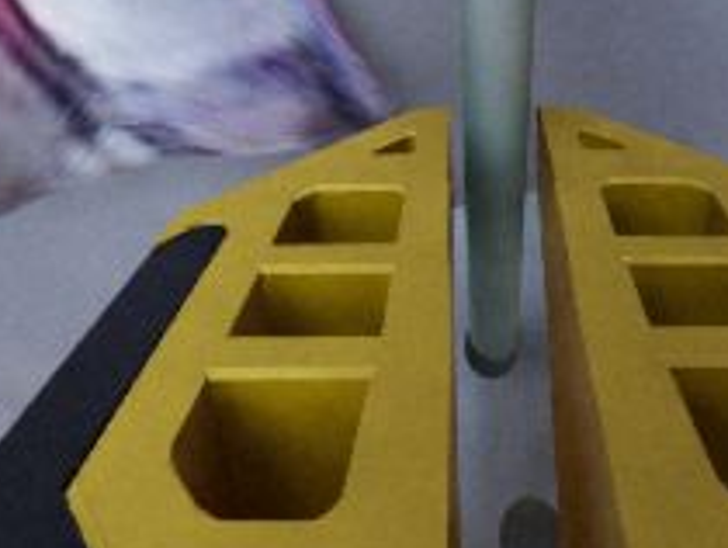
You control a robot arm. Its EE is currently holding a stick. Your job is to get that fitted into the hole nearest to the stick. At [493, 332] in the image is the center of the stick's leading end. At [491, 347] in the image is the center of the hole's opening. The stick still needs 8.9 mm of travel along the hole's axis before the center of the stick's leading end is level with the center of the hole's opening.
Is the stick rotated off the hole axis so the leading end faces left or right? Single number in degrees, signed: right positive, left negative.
-1.1
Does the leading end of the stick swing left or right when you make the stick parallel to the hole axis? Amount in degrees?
1.1 degrees right
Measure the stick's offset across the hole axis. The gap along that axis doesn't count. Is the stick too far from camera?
No
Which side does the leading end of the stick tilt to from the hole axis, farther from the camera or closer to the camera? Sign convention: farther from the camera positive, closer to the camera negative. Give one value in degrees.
4.0
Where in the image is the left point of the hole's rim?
[463, 347]
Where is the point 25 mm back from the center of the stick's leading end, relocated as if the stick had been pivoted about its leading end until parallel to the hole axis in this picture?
[490, 244]
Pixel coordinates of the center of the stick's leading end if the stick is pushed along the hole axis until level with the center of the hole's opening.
[494, 359]
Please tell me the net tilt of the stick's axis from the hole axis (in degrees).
4.2
